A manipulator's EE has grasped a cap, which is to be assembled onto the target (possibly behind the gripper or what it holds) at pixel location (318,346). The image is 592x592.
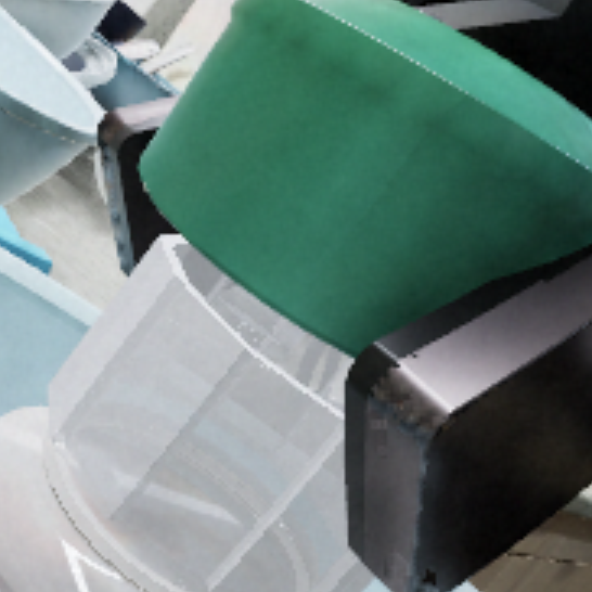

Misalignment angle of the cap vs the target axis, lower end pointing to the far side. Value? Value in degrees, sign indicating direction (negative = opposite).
6
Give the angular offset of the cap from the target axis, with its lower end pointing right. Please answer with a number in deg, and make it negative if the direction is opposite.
3
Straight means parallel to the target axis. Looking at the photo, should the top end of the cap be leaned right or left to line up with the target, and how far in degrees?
Right, 3°
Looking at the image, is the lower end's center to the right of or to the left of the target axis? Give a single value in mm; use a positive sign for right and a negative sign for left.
-3
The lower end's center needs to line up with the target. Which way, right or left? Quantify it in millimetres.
Right, 3 mm
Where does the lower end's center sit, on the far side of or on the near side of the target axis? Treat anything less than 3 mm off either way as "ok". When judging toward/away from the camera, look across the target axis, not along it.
ok
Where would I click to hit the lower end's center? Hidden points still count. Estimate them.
(332, 280)
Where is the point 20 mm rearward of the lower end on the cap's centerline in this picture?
(453, 91)
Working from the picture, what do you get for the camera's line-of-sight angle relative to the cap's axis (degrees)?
78°
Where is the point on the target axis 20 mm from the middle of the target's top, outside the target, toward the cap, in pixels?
(449, 171)
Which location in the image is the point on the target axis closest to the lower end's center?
(356, 296)
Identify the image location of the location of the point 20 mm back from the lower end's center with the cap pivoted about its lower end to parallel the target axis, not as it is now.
(463, 101)
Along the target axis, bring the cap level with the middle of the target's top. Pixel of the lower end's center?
(293, 330)
